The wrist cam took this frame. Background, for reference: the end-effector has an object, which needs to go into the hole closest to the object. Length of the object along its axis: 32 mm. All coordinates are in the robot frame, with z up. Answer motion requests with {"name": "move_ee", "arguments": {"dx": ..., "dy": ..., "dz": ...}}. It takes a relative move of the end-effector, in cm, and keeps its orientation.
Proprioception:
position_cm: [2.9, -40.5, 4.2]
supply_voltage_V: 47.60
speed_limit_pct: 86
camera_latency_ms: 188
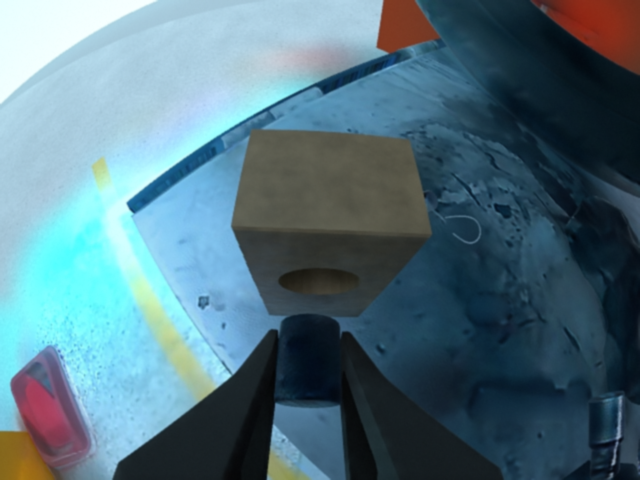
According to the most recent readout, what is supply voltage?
47.60 V
